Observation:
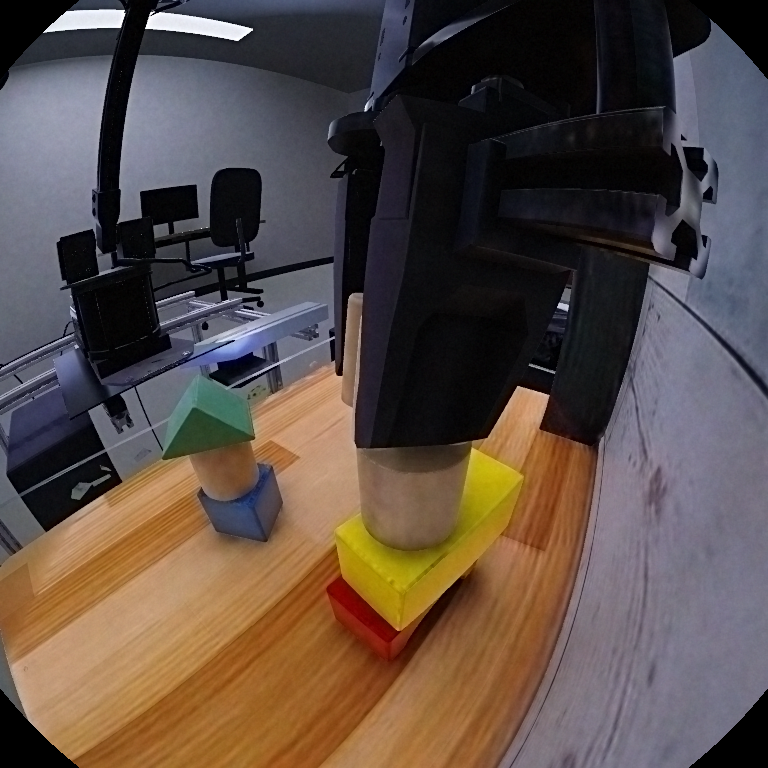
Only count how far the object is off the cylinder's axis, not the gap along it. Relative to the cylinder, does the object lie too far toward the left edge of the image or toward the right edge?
It lies too far toward the left edge.

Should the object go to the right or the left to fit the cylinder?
It should go to the right.

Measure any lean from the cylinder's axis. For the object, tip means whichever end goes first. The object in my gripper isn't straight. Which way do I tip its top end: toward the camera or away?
Toward the camera.

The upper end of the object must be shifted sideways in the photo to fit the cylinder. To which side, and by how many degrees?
Left, 7°

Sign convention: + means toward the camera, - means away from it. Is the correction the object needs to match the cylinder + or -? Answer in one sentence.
The correction is -.
